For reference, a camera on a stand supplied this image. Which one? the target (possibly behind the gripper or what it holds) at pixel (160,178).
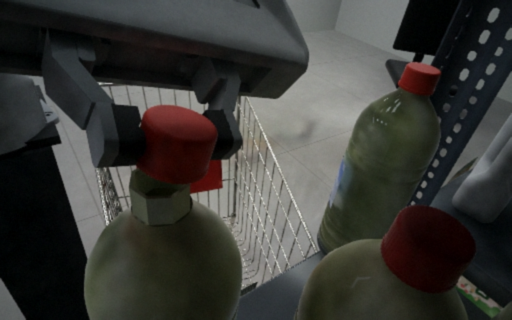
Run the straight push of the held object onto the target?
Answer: Not yet. Tilt the held object's back end 15° to the left and 2° toward the viewer, pivoting on its lower end. Shift the held object 5 mm to the left and 4 mm toward the viewer. Then push it straight on.
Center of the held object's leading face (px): (171, 160)
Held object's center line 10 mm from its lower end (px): (177, 140)
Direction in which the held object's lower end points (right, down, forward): [-0.36, 0.80, 0.48]
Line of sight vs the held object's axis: 56°
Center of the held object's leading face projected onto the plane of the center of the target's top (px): (171, 171)
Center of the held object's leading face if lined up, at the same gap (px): (159, 167)
